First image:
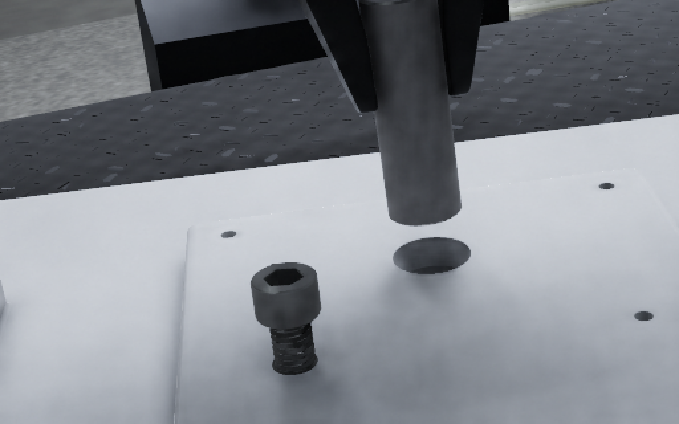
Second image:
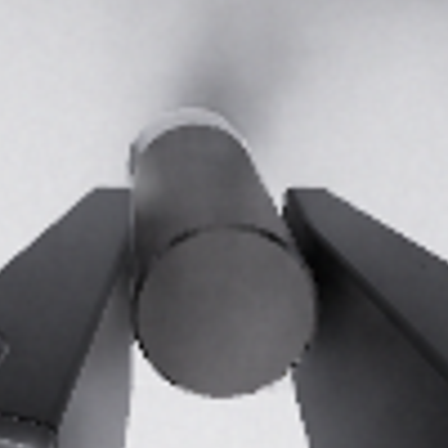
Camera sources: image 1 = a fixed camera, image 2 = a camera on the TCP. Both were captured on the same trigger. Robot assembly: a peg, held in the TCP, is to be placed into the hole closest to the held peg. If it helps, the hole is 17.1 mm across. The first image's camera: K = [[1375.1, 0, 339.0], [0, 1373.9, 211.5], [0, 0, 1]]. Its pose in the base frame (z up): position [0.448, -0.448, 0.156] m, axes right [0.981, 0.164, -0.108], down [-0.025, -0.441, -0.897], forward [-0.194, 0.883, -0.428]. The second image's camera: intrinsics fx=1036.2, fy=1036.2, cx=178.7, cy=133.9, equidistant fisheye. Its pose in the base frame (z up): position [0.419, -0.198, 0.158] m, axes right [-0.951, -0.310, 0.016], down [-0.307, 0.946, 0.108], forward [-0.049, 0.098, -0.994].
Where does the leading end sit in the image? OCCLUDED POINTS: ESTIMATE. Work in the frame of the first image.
[425, 212]
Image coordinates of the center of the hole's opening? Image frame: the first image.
[431, 254]
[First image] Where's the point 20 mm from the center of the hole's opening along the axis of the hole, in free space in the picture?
[424, 172]
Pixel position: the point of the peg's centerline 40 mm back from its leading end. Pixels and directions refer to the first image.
[402, 35]
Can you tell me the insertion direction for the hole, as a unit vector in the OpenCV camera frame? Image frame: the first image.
[0.11, 0.90, 0.43]
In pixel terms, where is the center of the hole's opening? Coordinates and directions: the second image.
[188, 169]
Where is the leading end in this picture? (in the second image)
[194, 183]
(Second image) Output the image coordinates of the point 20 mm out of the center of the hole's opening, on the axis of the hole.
[193, 192]
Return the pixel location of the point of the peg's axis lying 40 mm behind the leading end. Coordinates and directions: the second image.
[217, 281]
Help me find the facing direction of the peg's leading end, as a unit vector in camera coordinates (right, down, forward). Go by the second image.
[-0.04, -0.18, 0.98]
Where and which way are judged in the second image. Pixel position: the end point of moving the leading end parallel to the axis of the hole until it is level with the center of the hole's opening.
[192, 172]
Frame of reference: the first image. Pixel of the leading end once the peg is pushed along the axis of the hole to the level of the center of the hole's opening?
[429, 254]
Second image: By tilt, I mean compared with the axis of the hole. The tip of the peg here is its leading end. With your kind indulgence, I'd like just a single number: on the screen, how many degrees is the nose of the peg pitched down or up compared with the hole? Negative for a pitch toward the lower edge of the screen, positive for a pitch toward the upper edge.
+4.2°
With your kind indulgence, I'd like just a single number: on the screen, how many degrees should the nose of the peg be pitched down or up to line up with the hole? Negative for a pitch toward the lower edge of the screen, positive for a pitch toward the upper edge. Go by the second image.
-4.2°
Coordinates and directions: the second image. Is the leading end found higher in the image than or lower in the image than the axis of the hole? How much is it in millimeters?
lower, 0.4 mm
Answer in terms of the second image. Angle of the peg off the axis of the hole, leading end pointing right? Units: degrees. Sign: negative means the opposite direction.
-1.3
